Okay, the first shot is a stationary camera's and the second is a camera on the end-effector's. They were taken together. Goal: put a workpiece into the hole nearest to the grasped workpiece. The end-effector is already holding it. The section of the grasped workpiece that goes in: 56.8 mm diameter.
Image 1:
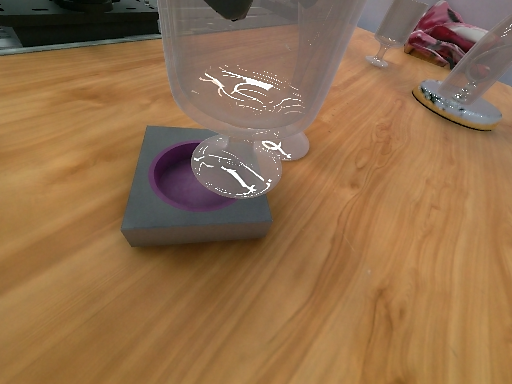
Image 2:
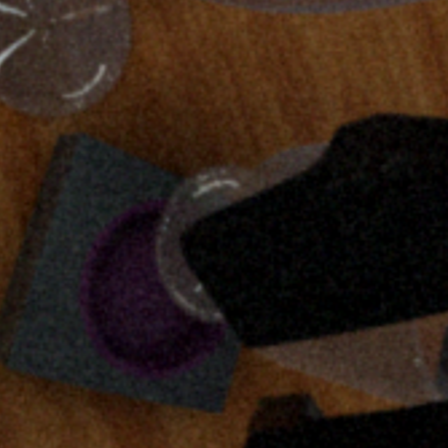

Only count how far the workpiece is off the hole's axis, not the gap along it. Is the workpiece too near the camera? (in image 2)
No
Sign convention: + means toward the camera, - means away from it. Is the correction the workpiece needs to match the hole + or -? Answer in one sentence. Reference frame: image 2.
The correction is +.
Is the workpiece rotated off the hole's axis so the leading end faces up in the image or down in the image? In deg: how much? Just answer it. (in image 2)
1° up
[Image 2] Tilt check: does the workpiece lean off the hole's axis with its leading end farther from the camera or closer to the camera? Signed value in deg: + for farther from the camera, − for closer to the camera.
+1
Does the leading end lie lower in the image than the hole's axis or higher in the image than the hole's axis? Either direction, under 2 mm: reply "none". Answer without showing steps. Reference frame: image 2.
Higher
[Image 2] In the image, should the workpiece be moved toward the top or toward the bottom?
Bottom
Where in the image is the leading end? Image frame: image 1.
[237, 164]
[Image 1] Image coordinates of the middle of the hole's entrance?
[202, 170]
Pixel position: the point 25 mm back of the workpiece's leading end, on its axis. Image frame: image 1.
[242, 131]
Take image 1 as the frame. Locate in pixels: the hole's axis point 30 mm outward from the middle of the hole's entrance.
[201, 135]
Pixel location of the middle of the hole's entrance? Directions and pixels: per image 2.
[163, 290]
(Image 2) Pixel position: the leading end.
[222, 243]
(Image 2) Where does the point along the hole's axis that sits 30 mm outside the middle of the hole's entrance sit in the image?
[210, 303]
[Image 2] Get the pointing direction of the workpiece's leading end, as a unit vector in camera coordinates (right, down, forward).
[-0.60, 0.11, 0.79]
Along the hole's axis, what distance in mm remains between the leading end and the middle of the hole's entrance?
15 mm
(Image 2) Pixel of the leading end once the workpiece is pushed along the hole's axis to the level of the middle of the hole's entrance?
[199, 240]
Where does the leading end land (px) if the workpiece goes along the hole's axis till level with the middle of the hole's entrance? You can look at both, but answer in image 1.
[235, 180]
